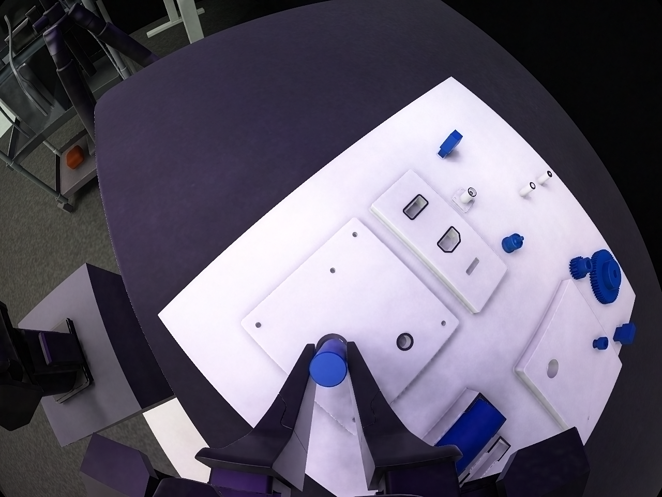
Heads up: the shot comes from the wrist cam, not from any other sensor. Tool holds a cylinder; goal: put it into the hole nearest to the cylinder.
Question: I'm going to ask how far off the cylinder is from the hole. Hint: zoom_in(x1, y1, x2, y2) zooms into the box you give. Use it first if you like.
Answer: zoom_in(300, 310, 400, 410)
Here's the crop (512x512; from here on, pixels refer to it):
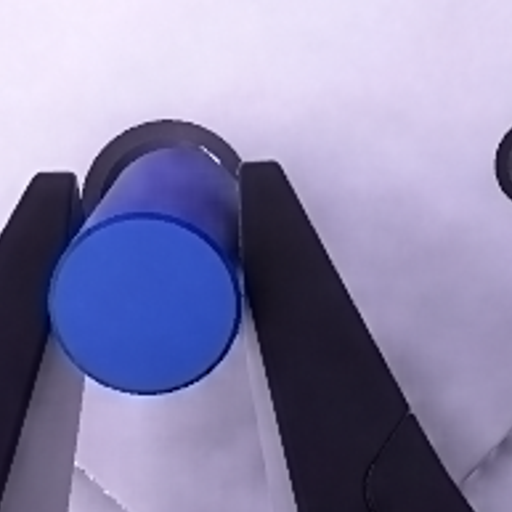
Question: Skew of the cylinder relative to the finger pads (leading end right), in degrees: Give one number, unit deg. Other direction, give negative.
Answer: 1
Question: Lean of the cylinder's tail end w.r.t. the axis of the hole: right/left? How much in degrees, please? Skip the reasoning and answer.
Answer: left, 8°
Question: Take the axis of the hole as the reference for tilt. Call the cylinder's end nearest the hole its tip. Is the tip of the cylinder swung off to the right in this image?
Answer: Yes.
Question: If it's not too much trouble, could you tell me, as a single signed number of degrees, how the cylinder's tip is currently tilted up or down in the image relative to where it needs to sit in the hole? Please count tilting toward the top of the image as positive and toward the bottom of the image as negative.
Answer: +4°
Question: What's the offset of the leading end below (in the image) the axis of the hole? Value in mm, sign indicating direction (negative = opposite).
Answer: 0.0
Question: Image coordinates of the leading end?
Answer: (176, 215)
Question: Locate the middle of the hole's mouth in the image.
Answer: (167, 204)
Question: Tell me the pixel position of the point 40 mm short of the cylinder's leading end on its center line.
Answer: (152, 284)
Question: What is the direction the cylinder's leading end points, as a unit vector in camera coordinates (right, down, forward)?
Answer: [0.06, 0.21, 0.98]
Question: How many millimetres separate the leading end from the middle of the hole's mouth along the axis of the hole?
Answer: Can't tell exactly when looking along the axis: roughly 5 to 25 mm. A look from the side would help.
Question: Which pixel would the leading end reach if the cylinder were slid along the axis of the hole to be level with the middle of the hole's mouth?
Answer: (165, 204)
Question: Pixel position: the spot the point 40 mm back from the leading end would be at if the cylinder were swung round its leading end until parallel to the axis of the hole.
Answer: (214, 255)
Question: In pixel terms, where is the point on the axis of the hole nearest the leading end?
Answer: (178, 215)
